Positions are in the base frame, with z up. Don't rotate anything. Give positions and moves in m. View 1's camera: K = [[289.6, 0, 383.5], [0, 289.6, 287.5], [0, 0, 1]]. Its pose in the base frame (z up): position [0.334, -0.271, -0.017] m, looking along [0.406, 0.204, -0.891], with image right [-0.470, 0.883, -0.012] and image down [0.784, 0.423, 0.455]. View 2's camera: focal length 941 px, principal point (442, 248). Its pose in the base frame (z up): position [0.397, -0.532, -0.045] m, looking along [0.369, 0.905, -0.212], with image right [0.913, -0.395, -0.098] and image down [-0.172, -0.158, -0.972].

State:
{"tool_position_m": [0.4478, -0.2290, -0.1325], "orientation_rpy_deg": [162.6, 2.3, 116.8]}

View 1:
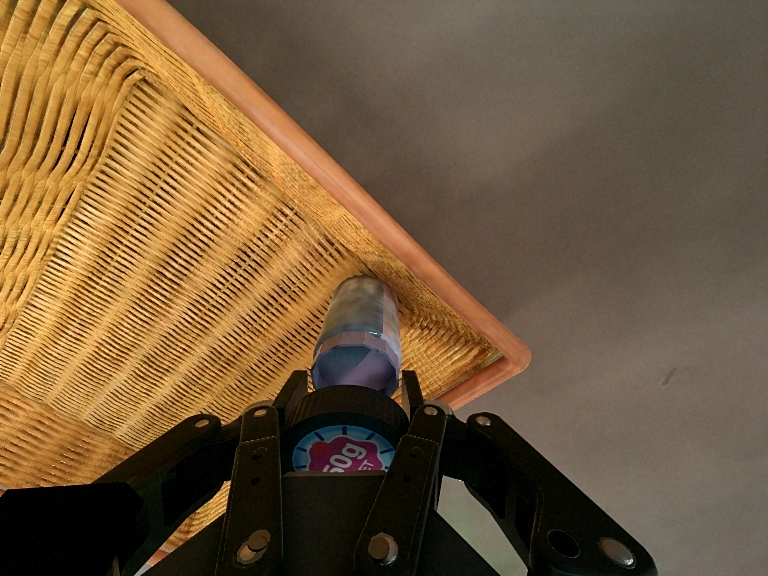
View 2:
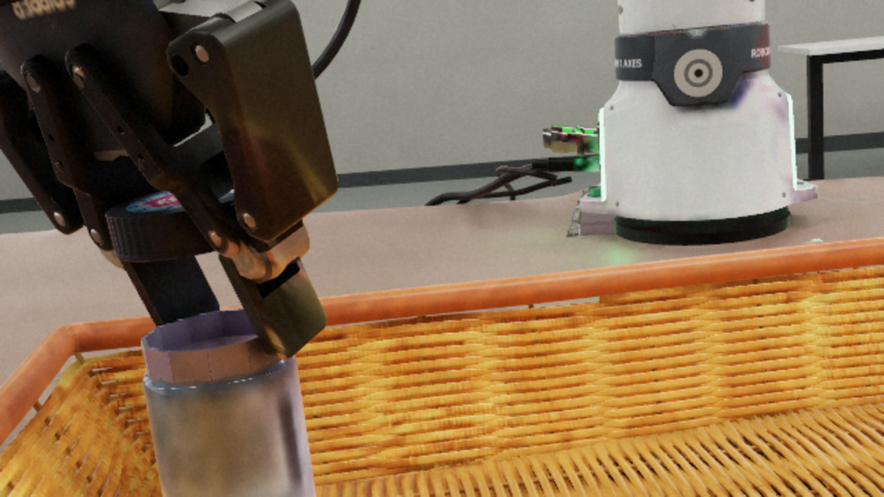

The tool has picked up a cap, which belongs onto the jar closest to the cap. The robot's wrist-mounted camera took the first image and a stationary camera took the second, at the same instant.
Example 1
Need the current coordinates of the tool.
[0.4478, -0.2290, -0.1325]
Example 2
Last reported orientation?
[162.6, 2.3, 116.8]
